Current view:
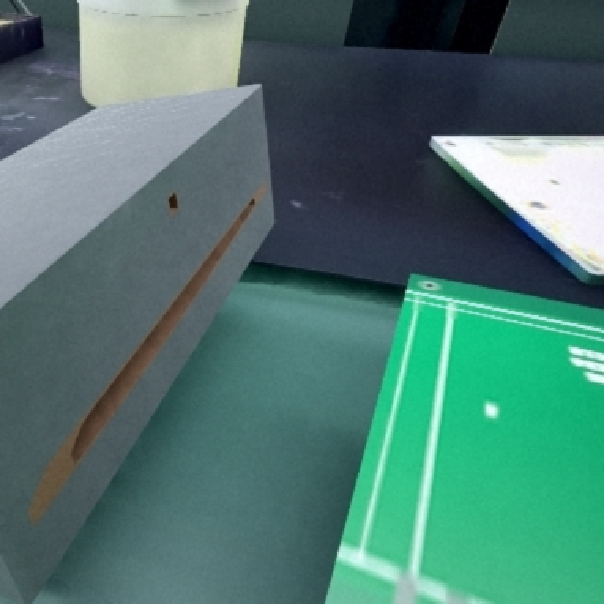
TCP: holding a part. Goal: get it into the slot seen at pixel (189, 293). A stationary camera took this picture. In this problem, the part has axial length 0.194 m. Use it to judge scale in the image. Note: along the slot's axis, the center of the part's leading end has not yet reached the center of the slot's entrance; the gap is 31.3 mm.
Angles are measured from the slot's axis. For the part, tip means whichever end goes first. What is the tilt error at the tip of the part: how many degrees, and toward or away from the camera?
5° toward the camera
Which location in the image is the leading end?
(375, 407)
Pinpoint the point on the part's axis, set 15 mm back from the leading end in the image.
(492, 443)
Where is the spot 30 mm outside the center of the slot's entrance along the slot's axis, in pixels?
(372, 305)
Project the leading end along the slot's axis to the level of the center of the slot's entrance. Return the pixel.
(184, 378)
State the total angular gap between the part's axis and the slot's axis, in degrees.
11
